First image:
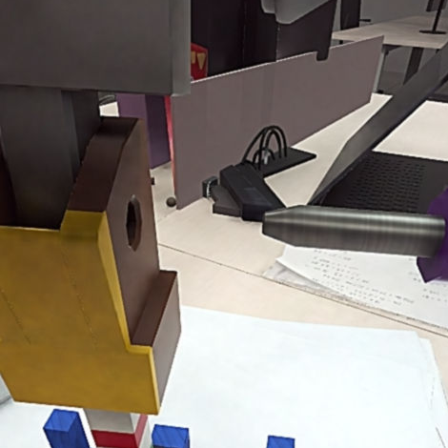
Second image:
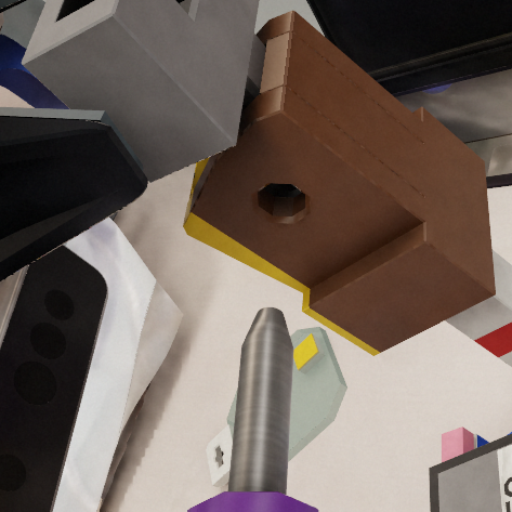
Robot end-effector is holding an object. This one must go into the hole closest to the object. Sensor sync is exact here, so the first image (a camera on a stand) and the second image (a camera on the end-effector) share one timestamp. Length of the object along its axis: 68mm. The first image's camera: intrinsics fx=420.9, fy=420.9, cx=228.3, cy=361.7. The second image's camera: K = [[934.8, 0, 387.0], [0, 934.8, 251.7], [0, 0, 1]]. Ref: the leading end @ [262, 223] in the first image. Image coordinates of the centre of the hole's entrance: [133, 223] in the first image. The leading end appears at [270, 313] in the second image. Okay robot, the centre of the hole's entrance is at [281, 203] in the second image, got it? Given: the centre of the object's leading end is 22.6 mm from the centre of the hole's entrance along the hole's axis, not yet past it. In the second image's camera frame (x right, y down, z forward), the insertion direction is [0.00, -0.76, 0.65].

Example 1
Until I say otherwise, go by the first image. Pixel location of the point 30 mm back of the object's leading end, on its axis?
[435, 237]
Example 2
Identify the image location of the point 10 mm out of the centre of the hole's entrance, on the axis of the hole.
[189, 228]
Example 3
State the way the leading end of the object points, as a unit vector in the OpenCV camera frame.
[-1.00, -0.09, 0.02]
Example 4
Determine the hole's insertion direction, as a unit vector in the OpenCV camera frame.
[-0.99, -0.09, 0.05]
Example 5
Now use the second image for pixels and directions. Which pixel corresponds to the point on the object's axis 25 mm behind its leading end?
[258, 479]
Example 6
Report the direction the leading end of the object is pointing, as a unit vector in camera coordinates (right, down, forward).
[-0.02, -0.76, 0.65]
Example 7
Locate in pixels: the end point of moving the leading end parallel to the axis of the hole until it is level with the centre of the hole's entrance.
[282, 195]
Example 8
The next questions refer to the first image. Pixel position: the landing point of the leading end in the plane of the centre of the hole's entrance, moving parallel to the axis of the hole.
[135, 214]
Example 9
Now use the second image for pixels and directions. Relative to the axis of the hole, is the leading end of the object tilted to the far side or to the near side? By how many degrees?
0°
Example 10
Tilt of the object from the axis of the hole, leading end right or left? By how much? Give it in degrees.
left, 1°
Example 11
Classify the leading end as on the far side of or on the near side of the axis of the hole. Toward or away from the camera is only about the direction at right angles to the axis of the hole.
near side
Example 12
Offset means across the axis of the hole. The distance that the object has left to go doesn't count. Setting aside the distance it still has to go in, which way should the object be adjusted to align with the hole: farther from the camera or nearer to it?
Farther
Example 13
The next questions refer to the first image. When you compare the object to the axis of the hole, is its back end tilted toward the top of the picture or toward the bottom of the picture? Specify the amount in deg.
0°
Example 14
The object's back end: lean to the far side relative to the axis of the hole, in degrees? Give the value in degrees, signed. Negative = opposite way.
1
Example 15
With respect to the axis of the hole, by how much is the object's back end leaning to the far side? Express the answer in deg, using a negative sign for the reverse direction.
1
